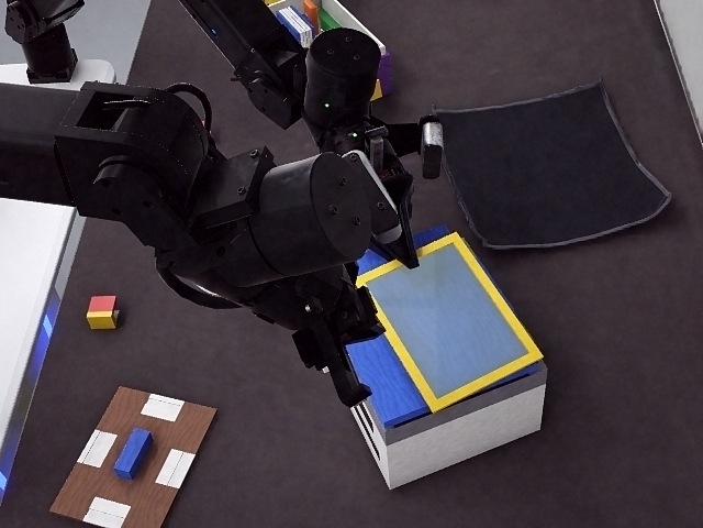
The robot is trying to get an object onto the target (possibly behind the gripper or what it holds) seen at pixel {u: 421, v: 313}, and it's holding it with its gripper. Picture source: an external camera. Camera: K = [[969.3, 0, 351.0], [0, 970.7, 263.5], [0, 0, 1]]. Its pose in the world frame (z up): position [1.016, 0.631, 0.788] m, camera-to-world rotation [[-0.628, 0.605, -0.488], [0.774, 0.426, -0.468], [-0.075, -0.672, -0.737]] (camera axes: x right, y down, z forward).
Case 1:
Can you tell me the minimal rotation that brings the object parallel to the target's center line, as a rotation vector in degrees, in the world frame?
[9, -6, 0]

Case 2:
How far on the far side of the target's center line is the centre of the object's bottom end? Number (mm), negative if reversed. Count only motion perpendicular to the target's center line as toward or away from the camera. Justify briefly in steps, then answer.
Lower end at [445, 318], target at [421, 313]
Gap along the axis ≈ 17.6 mm
Pushed straight on, it lands at [445, 331]
Its miss has a component of 18.8 px closer to the camera
Scale that way ≈ 0.9 px/mm
Offset = 18.8 / 0.9 = 20.9 mm
Final answer: -20.9

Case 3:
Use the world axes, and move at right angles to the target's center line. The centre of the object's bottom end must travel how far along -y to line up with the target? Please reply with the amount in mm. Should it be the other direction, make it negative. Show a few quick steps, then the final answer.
Move right ≈ -20.2 mm, along [-0.60, 0.80, 0.00]
Move farther from the camera ≈ 20.9 mm, along [-0.80, -0.60, 0.00]
y: -20.2 × 0.8 + 20.9 × -0.6 = -28.7 mm
Final answer: 28.7

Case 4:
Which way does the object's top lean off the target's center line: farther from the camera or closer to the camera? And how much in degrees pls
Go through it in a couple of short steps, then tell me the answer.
Lower end at [445, 318]
10 mm back along its center line: [446, 312]
If it were straight, that would be at [445, 311]
The difference has a component of 1.7 px closer to the camera
At about 0.92 px/mm, that's 1.7 / 0.92 = 1.8 mm
Its top leans asin(1.8 / 10) = 10° that way, so its lower end points farther from the camera
Final answer: closer, 10 degrees

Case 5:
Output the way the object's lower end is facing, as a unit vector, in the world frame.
[-0.11, -0.16, -0.98]

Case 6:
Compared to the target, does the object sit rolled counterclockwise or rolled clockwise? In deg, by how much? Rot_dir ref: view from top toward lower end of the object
counterclockwise, 5 degrees

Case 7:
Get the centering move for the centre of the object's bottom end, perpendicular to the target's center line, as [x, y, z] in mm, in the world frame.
[-4.6, -28.7, 0.0]

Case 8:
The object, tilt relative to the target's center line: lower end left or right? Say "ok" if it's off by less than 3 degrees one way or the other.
left
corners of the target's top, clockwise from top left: [306, 271], [453, 220], [548, 359], [383, 423]
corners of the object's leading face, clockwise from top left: [352, 281], [456, 233], [543, 358], [433, 413]
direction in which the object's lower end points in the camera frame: [0.01, 0.53, 0.85]
